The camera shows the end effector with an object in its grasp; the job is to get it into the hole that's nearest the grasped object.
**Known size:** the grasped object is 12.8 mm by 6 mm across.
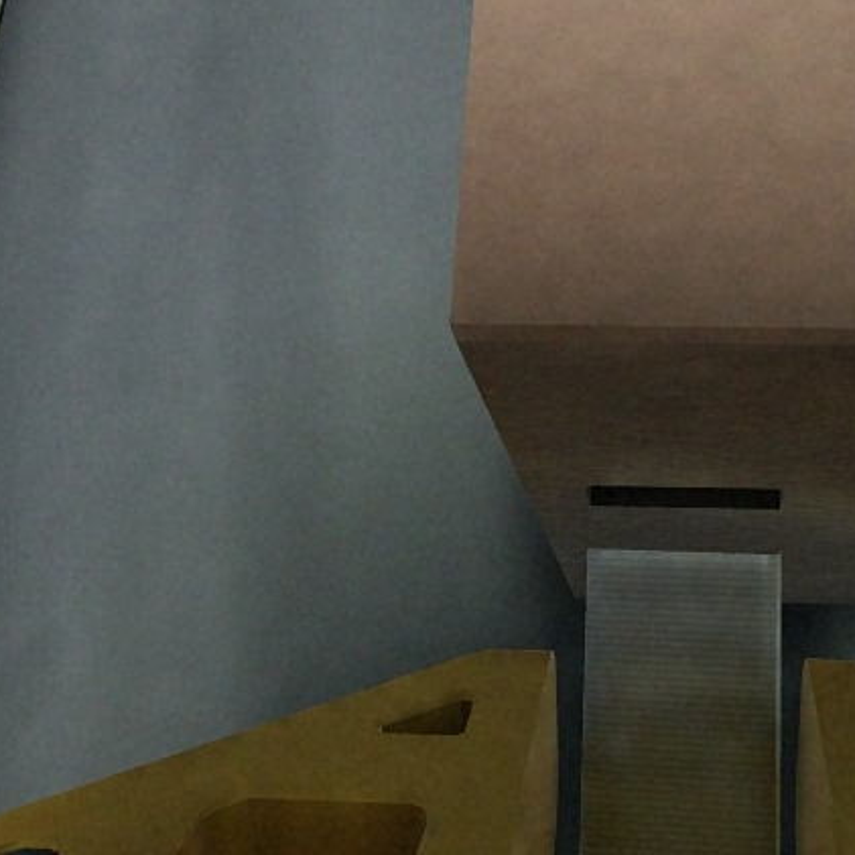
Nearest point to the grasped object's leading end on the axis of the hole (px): (684, 549)

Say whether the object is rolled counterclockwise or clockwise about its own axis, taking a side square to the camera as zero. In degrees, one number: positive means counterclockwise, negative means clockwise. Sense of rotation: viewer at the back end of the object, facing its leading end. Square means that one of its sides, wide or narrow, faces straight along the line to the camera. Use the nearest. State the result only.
7
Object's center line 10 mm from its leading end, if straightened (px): (684, 703)
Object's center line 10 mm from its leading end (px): (682, 702)
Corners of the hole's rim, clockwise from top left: (584, 485), (786, 488), (779, 509), (590, 506)

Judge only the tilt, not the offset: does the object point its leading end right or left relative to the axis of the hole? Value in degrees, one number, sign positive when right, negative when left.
0

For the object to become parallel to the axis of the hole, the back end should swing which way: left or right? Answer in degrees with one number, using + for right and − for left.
0
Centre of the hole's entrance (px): (684, 497)
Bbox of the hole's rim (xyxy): [584, 485, 786, 509]
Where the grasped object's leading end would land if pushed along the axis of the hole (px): (685, 499)
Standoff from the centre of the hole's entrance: 4 mm

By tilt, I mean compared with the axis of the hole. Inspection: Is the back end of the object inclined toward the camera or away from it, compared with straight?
The back end is inclined 12° away from the camera.

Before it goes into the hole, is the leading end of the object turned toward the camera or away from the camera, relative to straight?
toward
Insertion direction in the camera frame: [0.03, -0.92, 0.40]
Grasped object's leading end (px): (685, 550)
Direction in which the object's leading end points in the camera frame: [0.03, -0.98, 0.20]
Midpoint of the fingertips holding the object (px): (678, 703)

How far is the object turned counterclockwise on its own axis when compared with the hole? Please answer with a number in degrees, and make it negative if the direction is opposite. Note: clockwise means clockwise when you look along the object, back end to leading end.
7

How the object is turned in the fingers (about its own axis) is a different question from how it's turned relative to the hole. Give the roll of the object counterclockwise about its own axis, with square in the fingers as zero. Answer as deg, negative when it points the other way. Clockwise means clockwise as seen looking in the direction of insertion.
7
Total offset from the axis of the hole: 0 mm
